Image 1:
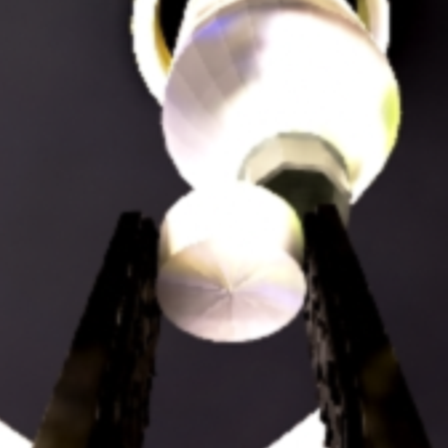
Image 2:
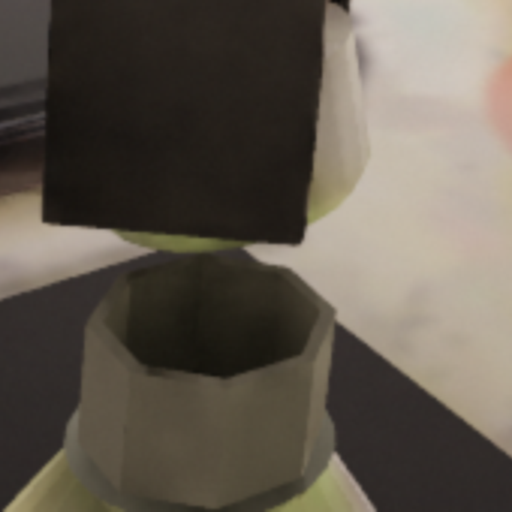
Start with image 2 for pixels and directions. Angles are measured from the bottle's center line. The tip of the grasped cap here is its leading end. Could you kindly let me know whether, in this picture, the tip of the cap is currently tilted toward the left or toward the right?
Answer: The tip is tilted toward the right.
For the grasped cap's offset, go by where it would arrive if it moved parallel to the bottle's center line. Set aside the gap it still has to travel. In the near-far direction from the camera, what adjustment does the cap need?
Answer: Move it nearer the camera.
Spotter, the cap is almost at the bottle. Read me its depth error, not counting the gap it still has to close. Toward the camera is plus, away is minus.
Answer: -14.4 mm
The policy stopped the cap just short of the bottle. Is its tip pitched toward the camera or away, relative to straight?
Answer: Its tip is pitched toward the camera.
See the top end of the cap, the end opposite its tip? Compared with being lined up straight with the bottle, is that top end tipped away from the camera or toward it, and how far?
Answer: Away from the camera, 2 degrees.
